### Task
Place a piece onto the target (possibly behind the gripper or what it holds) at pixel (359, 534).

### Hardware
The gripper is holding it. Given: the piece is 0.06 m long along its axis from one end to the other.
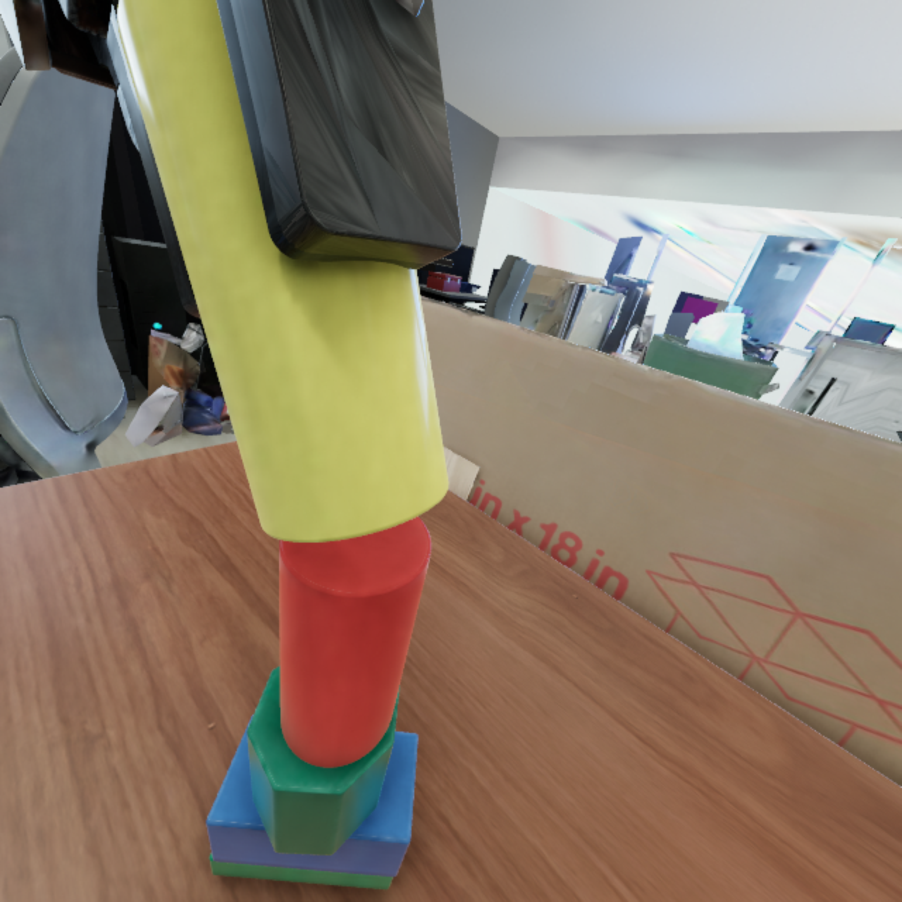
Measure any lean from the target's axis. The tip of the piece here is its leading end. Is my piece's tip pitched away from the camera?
No.
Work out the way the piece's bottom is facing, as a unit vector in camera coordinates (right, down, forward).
[0.13, 0.96, 0.23]
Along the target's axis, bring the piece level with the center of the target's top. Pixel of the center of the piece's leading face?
(353, 564)
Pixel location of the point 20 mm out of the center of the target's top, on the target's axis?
(369, 447)
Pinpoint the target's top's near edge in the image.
(353, 594)
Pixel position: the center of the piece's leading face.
(360, 500)
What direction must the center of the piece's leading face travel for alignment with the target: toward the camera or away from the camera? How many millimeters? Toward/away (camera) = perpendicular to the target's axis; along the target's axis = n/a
8.2 mm away
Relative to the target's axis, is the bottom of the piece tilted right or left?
right
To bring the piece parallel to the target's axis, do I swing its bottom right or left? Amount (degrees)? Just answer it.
17 degrees left
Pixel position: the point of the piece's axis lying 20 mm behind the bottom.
(335, 379)
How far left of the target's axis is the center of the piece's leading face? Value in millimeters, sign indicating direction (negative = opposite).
0.6
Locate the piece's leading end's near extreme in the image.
(345, 541)
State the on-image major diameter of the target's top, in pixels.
153
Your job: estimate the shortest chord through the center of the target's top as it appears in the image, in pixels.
102
